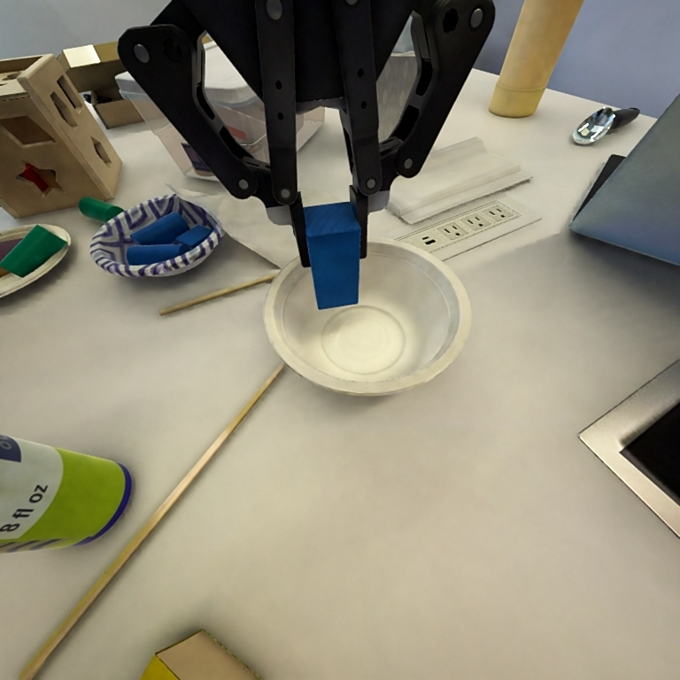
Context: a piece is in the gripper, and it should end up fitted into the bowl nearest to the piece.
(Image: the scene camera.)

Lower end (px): (334, 292)
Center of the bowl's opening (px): (365, 298)
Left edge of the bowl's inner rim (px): (274, 300)
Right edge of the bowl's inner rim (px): (457, 297)
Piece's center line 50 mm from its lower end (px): (330, 233)
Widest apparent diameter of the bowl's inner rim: 185 px
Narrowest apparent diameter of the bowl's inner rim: 139 px
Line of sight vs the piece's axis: 44°
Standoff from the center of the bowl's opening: 7.0 mm
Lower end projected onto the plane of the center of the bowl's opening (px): (335, 299)
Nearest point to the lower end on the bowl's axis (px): (365, 292)
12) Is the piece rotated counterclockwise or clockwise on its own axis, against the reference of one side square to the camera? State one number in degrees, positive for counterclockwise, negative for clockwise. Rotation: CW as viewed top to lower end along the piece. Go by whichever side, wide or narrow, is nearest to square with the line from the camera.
7
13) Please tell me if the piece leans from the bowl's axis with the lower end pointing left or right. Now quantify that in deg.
0°
